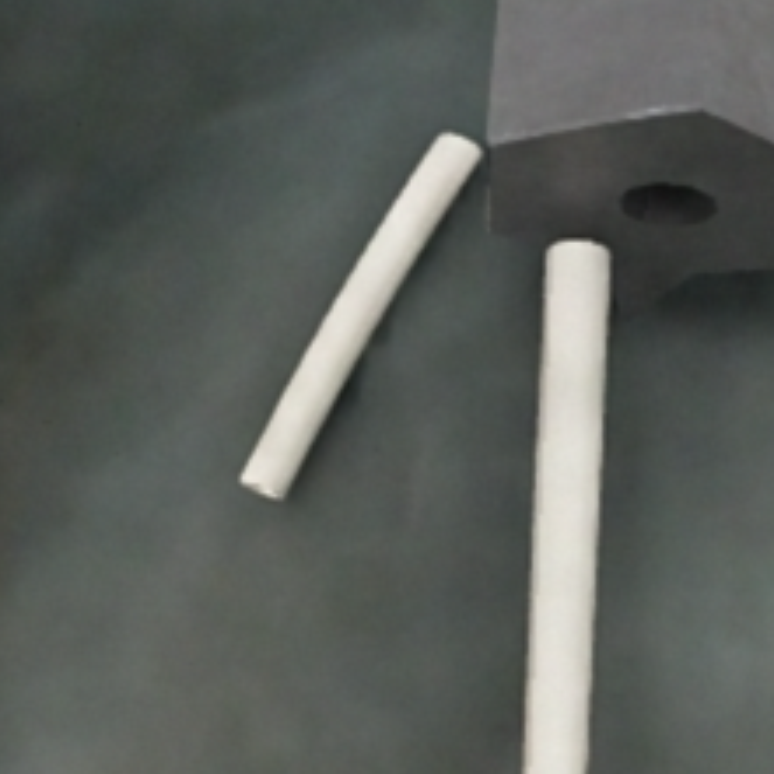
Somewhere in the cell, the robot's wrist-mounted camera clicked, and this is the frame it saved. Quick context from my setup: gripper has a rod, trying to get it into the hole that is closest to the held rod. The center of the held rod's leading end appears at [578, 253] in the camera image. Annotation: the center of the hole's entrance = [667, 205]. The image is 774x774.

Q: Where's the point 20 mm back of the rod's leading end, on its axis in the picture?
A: [569, 450]
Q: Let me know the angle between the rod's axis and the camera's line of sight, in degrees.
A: 64.9
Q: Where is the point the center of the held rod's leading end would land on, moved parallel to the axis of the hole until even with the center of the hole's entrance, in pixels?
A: [580, 216]
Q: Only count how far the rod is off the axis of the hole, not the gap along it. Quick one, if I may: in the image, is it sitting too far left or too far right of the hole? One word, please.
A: left
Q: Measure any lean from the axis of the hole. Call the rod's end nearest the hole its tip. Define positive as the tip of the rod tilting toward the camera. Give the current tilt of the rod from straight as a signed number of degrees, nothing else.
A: 1.5
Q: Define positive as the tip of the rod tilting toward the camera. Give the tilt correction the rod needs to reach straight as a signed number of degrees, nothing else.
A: -1.5
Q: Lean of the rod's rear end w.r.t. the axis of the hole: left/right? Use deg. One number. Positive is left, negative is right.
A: -0.4
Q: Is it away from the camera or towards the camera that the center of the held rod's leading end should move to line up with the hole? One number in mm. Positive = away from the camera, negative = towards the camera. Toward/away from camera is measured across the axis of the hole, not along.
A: -3.3
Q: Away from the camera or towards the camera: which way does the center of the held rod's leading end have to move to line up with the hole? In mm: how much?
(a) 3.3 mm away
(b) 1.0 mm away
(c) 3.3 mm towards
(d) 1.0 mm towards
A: c
